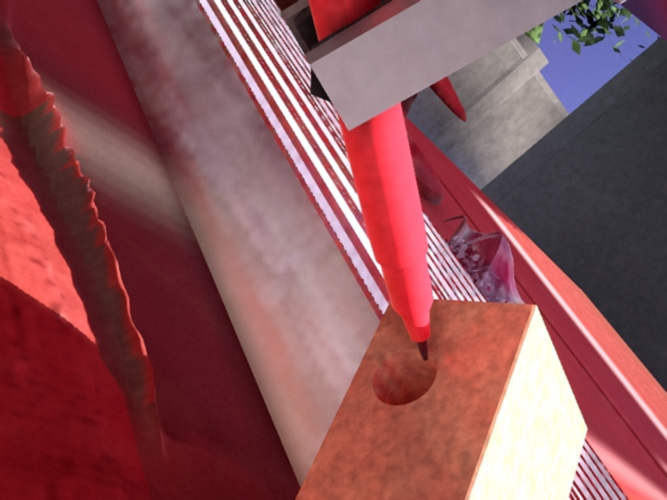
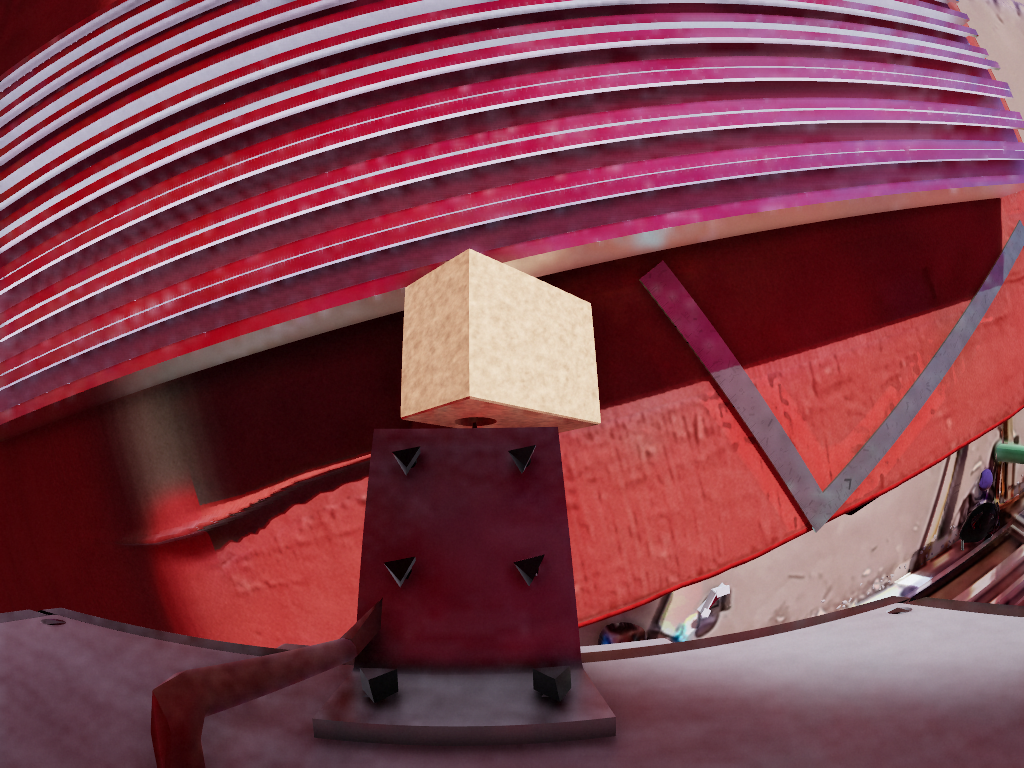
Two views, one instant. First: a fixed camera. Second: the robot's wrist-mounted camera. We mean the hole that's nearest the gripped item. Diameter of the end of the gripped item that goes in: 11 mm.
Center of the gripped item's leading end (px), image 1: [425, 360]
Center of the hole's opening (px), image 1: [404, 376]
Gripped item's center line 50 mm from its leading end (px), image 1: [384, 174]
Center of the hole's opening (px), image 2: [475, 421]
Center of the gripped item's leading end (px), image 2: [474, 421]
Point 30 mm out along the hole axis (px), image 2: [476, 506]
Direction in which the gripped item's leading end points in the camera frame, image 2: [-0.04, -0.88, 0.47]
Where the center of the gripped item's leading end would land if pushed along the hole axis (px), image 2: [474, 418]
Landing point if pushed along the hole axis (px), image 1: [427, 363]
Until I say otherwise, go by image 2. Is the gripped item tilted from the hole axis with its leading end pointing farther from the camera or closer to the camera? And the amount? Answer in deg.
Farther, 12°
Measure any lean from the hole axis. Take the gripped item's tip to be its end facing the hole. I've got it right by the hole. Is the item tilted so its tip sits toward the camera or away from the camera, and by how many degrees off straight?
Tip away from the camera, 12°
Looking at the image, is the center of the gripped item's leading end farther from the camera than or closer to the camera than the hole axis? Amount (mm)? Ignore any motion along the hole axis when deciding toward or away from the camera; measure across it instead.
Closer, 6.0 mm
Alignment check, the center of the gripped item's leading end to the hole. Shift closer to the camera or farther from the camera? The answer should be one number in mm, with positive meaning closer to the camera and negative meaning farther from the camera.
-6.0
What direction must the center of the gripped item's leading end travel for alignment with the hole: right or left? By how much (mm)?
Right, 0.2 mm
